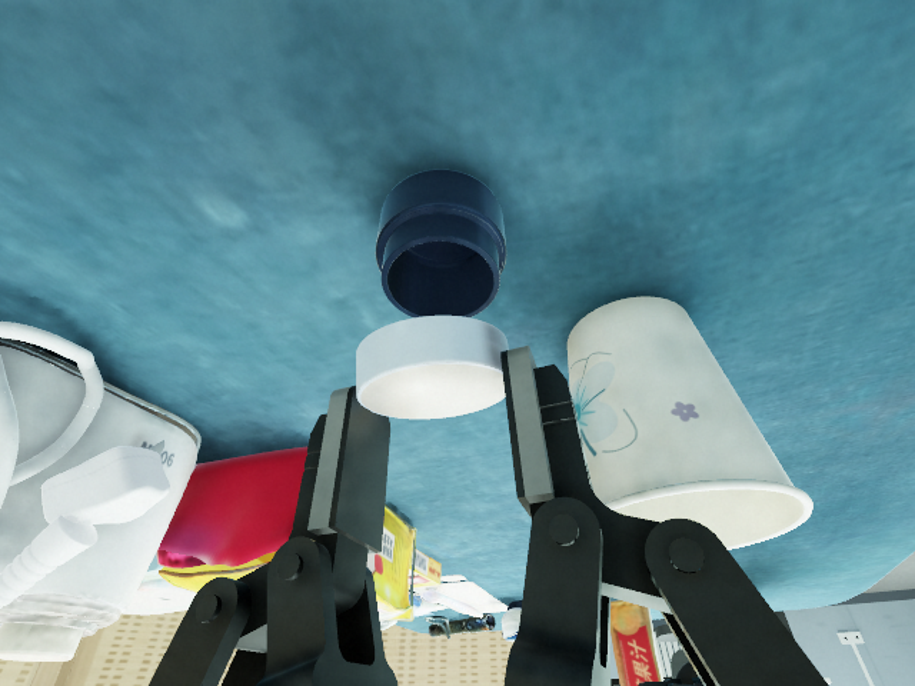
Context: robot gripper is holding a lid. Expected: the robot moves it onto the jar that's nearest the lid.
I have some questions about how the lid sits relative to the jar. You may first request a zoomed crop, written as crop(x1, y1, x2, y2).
crop(300, 170, 600, 470)
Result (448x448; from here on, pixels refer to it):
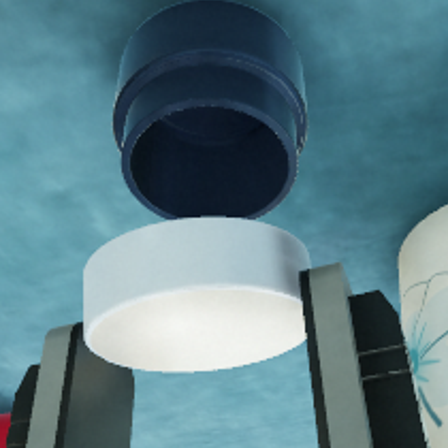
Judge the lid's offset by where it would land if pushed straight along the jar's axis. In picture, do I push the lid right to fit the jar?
Yes
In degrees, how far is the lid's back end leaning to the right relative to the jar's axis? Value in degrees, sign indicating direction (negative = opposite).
+6
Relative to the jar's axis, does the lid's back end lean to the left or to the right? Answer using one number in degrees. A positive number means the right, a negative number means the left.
+6
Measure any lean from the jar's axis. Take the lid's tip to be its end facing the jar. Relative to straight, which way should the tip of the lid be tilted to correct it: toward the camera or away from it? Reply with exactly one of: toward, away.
away
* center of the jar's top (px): [209, 169]
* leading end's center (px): [197, 272]
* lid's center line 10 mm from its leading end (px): [202, 325]
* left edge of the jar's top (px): [119, 167]
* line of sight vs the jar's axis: 44°
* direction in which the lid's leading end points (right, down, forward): [-0.10, -0.89, 0.44]
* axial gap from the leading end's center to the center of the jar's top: 0.0266 m
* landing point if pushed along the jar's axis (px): [201, 169]
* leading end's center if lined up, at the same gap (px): [207, 273]
